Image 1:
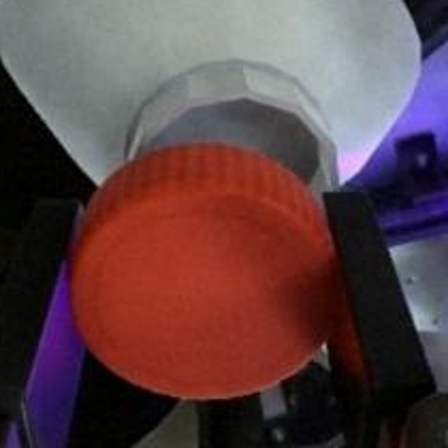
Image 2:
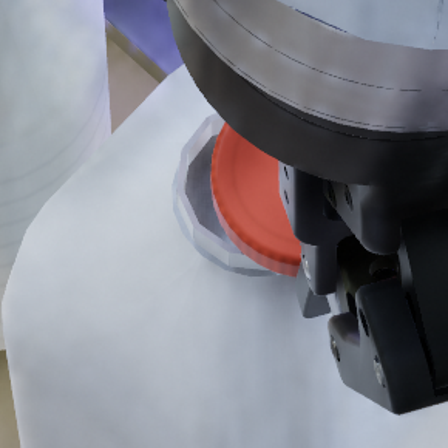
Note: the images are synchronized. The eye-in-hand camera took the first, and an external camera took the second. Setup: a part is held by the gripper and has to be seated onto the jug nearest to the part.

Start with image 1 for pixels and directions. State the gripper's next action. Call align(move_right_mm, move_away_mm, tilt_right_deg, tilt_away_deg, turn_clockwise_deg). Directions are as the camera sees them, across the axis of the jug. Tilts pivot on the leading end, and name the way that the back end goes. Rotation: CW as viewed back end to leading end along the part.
align(5.9, -8.4, 3, 1, 0)
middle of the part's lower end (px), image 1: (203, 247)
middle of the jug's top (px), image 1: (234, 188)
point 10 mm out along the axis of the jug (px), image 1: (240, 226)
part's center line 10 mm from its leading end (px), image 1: (202, 290)
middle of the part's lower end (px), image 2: (308, 185)
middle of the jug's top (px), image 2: (260, 177)
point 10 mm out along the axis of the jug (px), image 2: (260, 162)
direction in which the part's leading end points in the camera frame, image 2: [-0.06, 0.24, 0.97]
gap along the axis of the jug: 3 mm
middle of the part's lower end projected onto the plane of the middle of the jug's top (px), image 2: (308, 190)
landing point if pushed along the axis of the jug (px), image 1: (202, 235)
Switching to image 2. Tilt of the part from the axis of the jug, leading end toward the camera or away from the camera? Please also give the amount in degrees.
away, 3 degrees
